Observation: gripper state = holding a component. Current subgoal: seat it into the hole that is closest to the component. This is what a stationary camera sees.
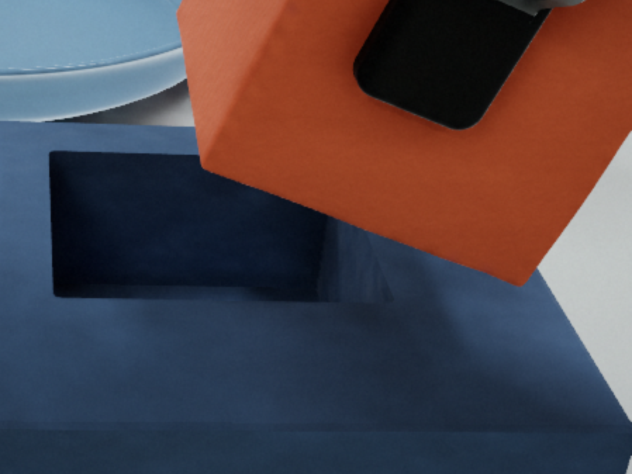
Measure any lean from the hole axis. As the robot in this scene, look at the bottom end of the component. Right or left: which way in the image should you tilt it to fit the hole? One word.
right

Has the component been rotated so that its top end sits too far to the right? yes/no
yes

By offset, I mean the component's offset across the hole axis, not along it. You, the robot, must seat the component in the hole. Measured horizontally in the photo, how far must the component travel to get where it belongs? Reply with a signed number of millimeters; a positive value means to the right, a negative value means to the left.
-22.7 mm

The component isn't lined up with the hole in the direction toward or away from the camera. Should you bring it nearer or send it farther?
Farther

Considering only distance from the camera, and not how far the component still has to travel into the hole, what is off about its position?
It is too close to the camera

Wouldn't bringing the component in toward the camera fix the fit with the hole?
No
